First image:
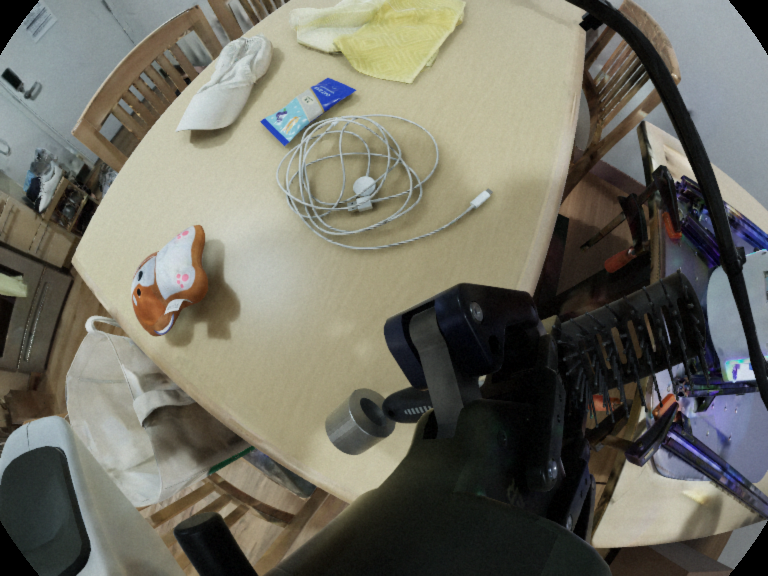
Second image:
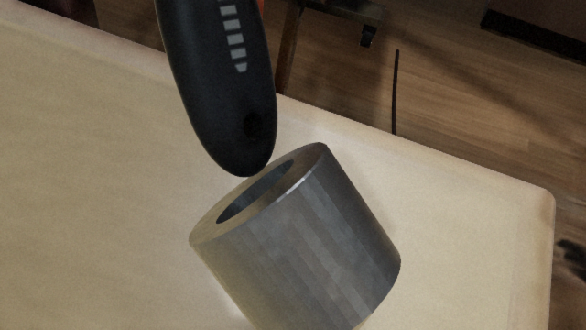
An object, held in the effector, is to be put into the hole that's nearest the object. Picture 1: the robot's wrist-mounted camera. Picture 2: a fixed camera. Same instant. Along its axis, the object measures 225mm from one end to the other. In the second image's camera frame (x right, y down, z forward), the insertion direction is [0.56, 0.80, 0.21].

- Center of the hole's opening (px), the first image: (373,412)
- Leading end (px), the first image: (384,411)
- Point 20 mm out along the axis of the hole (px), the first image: (388,399)
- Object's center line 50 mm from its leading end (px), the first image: (433,401)
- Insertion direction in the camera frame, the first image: [-0.59, 0.69, 0.42]
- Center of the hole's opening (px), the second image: (255,190)
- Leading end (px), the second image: (251,176)
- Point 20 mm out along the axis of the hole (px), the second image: (212,129)
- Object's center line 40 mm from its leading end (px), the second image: (215,36)
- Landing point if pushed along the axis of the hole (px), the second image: (256,182)
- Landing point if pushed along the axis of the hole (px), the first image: (382,412)

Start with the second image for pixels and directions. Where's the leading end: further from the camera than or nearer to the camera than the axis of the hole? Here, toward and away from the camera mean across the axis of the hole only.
Further

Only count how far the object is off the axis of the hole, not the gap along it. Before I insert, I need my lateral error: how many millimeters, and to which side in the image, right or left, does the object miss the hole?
1.4 mm, right

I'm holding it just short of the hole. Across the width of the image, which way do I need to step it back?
To the left.

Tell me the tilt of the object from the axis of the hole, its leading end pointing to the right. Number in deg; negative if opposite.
-21

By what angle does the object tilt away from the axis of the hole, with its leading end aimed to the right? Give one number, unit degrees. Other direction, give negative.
-21

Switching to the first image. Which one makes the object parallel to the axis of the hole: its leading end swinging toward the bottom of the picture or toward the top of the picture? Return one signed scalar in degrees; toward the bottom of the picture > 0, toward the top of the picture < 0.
19

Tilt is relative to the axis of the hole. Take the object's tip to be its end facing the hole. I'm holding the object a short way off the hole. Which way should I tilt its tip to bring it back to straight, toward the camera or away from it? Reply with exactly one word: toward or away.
toward

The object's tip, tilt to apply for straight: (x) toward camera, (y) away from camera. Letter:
x
